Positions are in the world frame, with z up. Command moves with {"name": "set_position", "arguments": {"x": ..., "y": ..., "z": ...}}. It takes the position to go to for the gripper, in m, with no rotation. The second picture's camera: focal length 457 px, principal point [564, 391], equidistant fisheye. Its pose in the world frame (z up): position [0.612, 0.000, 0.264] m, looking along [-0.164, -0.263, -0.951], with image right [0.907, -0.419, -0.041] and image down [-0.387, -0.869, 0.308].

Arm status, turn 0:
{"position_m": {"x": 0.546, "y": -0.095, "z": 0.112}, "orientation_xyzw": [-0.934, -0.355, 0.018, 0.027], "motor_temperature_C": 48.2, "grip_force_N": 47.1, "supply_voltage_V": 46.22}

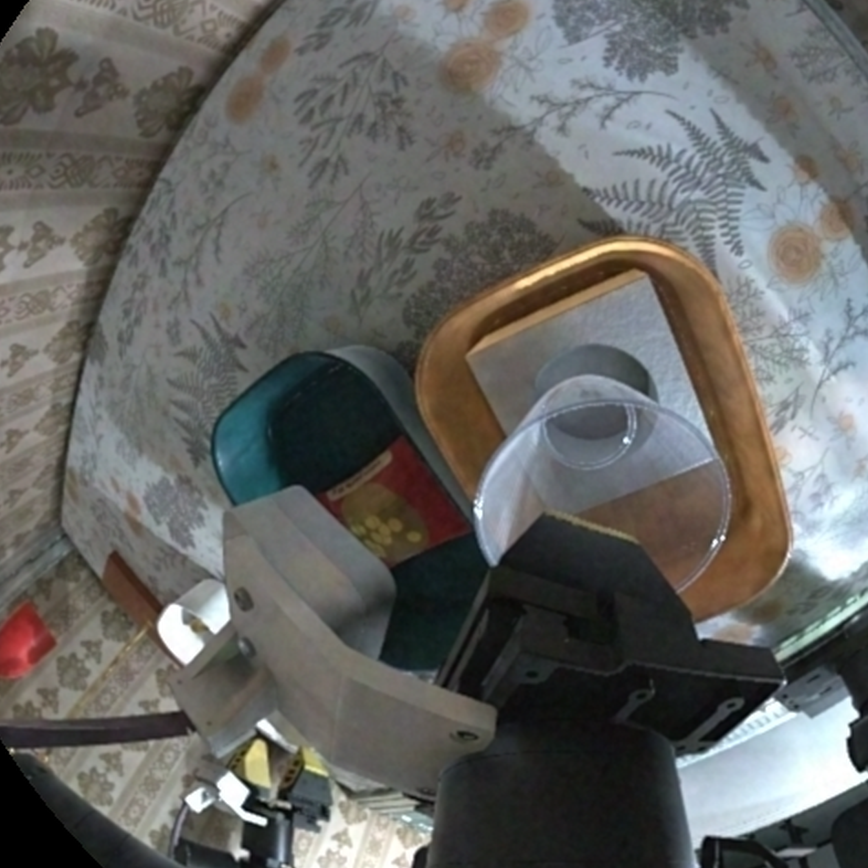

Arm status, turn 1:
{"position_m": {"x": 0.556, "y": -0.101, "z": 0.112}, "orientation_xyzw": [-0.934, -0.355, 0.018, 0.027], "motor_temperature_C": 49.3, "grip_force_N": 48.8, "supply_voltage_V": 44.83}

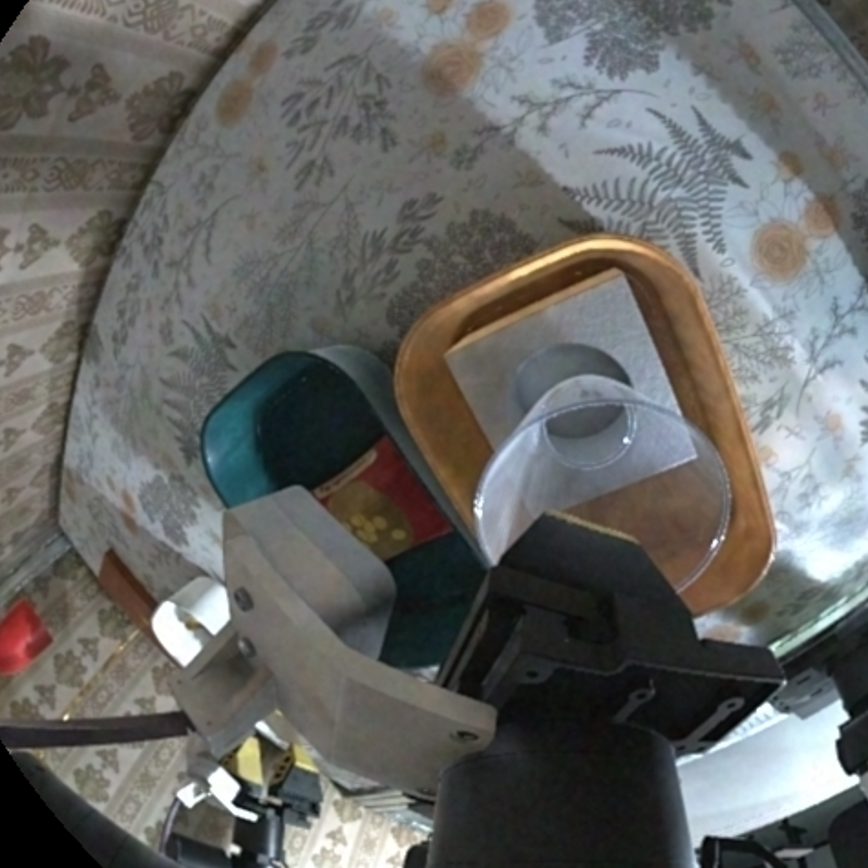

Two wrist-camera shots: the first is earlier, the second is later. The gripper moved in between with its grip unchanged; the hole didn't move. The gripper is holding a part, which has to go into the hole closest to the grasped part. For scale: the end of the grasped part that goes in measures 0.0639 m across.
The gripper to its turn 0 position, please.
{"name": "set_position", "arguments": {"x": 0.546, "y": -0.095, "z": 0.112}}
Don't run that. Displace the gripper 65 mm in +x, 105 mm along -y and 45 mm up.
{"name": "set_position", "arguments": {"x": 0.621, "y": -0.206, "z": 0.157}}
